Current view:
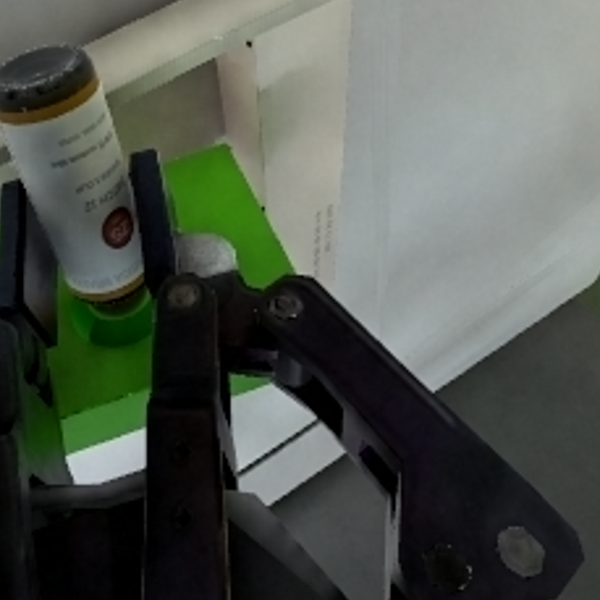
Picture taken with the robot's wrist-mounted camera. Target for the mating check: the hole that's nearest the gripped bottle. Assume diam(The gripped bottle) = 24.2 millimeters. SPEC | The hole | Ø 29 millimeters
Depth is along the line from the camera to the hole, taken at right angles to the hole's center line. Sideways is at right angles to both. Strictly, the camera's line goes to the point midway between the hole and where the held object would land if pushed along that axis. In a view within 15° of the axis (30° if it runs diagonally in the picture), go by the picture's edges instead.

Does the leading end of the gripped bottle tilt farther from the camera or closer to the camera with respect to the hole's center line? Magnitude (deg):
13° closer
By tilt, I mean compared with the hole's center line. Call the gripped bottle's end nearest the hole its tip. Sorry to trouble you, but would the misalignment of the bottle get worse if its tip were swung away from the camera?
No
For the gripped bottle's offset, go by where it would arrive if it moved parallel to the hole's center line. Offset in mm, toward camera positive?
3 mm
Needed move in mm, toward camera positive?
-3 mm
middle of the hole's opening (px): (119, 301)
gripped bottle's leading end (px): (119, 295)
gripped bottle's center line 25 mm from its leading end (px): (94, 227)
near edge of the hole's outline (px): (137, 342)
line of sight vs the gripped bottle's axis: 47°
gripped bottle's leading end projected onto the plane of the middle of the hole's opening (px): (125, 308)
